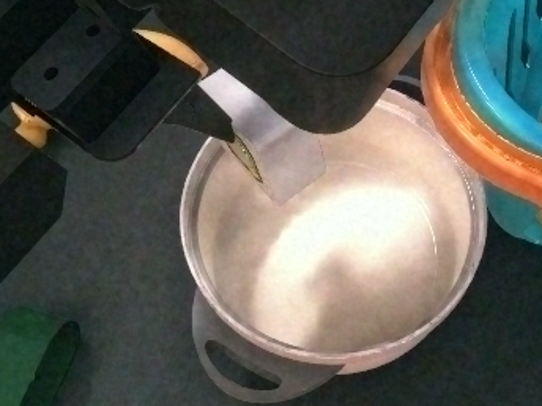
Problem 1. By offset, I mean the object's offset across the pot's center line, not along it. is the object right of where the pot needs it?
no

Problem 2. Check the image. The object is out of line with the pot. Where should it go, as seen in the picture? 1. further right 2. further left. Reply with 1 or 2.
1

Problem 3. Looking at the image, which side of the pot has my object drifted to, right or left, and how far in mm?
Left, 21.4 mm

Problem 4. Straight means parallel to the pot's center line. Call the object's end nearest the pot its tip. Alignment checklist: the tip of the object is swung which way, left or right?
right

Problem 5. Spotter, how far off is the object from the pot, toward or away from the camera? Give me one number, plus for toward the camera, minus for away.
-12.3 mm

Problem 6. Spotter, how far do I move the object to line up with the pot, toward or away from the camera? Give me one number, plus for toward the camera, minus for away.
+12.3 mm

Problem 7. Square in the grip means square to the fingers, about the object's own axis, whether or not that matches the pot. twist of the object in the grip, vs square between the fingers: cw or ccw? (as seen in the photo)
cw

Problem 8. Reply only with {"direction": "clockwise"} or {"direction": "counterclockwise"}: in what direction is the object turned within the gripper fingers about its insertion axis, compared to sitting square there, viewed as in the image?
{"direction": "clockwise"}

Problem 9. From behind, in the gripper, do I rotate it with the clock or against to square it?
against

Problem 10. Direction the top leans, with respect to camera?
Away from the camera.

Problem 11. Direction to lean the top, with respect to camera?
Toward the camera.
